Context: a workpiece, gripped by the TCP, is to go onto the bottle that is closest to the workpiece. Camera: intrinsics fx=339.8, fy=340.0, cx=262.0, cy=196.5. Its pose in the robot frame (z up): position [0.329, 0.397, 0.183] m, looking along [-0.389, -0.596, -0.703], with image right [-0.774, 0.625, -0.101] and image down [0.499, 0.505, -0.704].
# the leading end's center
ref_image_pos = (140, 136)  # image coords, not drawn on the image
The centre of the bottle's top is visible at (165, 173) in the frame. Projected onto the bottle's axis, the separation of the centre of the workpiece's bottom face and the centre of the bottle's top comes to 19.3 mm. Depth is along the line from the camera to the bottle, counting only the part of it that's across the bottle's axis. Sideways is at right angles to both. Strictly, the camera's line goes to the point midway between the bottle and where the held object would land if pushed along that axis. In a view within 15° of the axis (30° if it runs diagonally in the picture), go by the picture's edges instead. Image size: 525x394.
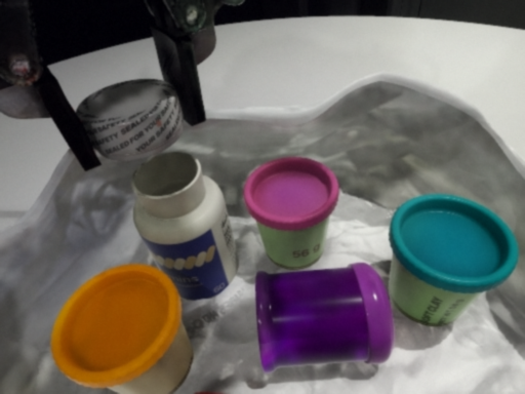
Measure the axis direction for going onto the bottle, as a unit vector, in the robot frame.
[0.00, 0.00, -1.00]
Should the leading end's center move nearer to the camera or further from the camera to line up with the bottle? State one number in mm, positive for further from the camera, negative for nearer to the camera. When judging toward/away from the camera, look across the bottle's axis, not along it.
-5.4
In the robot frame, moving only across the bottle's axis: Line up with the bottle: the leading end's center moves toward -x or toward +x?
-x
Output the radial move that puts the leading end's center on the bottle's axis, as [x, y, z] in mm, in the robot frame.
[-2.6, 6.1, 0.0]
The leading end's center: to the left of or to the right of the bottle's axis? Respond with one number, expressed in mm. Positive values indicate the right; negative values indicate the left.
-4.0
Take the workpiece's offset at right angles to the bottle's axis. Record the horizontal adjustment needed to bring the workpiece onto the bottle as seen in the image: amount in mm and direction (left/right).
4.0 mm right
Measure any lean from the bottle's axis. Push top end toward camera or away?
toward
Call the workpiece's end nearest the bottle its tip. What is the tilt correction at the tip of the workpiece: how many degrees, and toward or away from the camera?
2° away from the camera
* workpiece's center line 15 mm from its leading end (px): (128, 104)
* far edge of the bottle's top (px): (157, 154)
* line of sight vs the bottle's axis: 53°
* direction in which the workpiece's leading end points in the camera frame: [0.09, 0.73, 0.68]
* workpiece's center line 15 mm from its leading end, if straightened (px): (127, 105)
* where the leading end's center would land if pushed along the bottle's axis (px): (155, 169)
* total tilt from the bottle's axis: 2°
